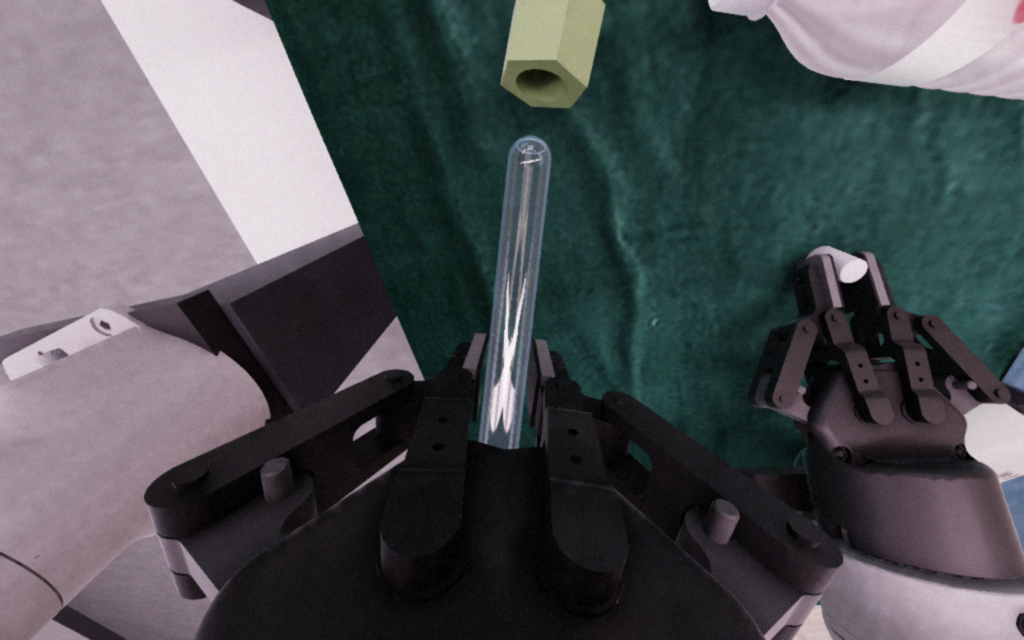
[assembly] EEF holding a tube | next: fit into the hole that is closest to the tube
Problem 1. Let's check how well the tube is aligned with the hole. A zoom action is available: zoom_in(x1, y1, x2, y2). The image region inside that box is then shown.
zoom_in(390, 20, 640, 270)
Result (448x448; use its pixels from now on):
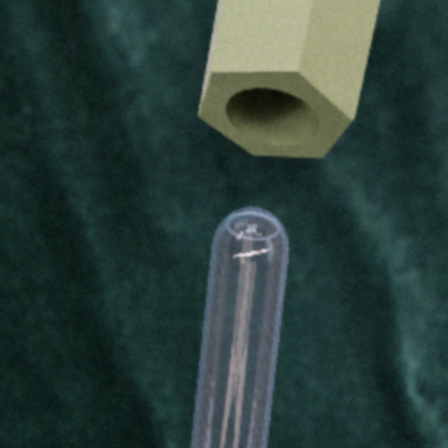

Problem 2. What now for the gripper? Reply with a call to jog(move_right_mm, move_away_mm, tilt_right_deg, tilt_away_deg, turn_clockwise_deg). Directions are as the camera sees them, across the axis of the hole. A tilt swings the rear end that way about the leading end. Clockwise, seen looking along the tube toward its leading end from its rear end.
jog(0.0, 1.7, -5, 6, 0)

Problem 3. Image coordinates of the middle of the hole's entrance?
(272, 119)

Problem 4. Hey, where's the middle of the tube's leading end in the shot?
(254, 211)

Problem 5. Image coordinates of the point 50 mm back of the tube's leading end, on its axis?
(231, 417)

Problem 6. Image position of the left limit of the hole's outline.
(225, 108)

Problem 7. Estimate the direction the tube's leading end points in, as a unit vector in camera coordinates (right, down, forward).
[0.11, -0.99, -0.06]

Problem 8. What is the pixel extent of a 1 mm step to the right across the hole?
4.2

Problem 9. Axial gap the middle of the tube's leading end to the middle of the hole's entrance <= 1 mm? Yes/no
No

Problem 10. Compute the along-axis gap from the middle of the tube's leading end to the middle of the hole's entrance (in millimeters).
21.8 mm

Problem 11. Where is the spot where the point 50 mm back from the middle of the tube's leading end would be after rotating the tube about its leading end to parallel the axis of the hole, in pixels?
(214, 416)

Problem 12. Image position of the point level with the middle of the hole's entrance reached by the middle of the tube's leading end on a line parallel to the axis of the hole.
(273, 115)

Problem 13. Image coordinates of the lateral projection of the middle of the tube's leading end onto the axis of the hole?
(253, 214)

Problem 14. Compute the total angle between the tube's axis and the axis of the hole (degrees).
8 degrees
